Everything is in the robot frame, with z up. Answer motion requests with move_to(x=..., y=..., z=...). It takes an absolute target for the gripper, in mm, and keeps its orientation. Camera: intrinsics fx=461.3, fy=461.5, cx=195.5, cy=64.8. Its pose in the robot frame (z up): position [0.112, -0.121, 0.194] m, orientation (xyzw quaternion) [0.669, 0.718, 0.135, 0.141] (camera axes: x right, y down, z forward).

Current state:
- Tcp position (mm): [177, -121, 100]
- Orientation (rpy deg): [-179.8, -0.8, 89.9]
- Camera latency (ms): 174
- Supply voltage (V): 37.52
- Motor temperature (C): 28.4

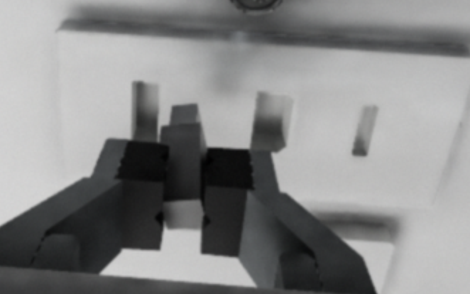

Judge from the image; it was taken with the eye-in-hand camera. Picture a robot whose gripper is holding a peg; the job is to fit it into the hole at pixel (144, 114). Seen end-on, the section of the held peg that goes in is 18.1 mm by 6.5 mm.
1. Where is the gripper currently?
[177, -121, 100]
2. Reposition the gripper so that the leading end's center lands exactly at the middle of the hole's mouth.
move_to(x=181, y=-135, z=85)
